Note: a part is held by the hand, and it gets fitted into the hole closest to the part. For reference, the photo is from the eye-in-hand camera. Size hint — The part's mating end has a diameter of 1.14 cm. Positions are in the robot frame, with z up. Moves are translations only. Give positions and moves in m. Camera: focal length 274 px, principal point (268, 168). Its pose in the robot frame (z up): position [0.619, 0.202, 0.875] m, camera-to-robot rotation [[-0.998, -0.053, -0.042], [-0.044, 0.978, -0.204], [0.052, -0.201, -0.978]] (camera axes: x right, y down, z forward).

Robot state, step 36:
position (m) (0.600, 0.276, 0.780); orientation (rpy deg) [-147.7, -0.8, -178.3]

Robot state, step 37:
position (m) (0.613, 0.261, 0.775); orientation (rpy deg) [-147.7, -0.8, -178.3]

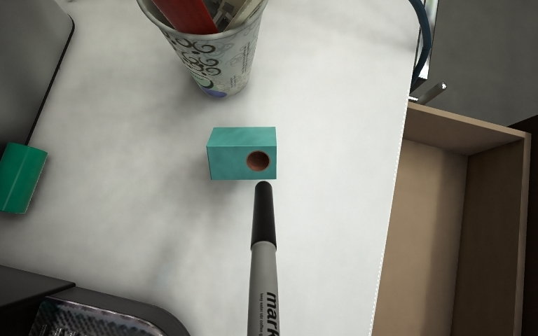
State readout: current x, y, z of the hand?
(0.613, 0.261, 0.775)
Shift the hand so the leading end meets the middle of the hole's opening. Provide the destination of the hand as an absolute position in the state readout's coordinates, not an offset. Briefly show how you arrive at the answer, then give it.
Now at (0.613, 0.261, 0.775)
Move by (0.004, -0.021, -0.020)
x: 0.613 + 0.004 = 0.617
y: 0.261 - 0.021 = 0.240
z: 0.775 - 0.020 = 0.755
=> (0.617, 0.240, 0.755)
